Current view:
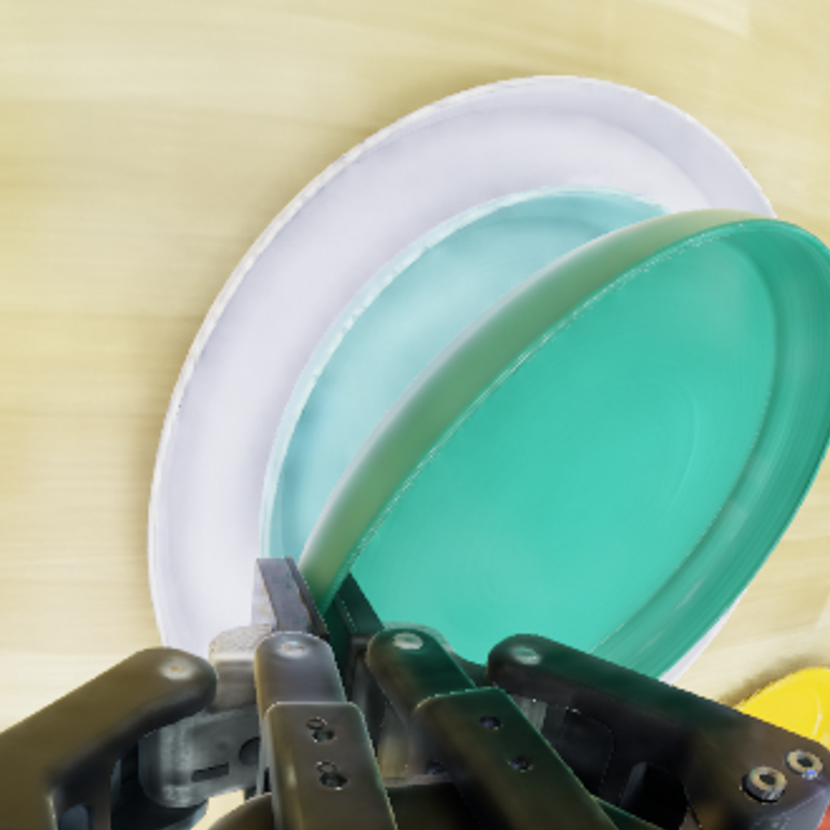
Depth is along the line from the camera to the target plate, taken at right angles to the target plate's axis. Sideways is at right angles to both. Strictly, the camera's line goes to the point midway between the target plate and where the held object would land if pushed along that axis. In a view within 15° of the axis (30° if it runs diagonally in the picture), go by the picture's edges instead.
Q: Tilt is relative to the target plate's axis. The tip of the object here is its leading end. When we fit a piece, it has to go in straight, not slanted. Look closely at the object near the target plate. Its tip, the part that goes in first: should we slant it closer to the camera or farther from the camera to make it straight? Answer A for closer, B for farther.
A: B
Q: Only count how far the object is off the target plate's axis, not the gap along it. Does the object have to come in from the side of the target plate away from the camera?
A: No
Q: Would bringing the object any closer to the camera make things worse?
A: Yes
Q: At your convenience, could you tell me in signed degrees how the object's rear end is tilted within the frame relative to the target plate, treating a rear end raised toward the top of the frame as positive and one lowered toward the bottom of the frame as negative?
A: -7°
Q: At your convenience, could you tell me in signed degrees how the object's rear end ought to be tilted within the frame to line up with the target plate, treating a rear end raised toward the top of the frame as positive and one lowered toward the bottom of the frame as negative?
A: +7°
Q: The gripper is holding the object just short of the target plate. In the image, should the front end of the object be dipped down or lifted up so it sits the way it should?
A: down
